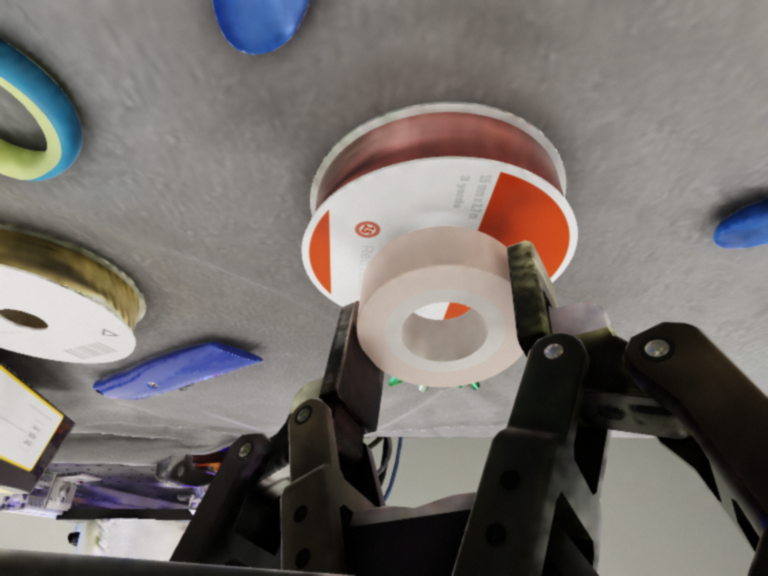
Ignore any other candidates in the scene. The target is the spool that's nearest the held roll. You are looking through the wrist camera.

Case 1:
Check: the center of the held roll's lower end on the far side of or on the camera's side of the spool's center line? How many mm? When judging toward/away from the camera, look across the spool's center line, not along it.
camera's side, 8.8 mm

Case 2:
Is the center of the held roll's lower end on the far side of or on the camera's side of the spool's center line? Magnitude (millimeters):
camera's side, 8.8 mm

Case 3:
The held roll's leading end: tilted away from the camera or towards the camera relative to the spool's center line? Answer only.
away

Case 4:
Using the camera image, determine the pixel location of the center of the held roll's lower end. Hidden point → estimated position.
(440, 291)

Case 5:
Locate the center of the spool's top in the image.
(436, 262)

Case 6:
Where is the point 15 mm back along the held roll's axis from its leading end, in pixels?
(443, 323)

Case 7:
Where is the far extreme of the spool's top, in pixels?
(441, 324)

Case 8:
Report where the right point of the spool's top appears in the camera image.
(575, 251)

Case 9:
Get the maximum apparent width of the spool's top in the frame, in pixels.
277 px

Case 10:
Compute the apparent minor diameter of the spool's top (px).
163 px

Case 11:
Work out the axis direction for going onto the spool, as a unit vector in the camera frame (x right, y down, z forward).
[0.00, -0.85, 0.53]

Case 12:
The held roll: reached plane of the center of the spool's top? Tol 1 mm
no

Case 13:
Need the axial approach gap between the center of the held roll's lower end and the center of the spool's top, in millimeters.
18.2 mm

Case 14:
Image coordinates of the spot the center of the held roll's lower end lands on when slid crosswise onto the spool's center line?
(439, 305)

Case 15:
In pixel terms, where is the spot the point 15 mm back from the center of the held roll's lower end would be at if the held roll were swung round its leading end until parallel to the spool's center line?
(443, 331)

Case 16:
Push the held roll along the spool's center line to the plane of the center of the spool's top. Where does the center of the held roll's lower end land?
(437, 248)
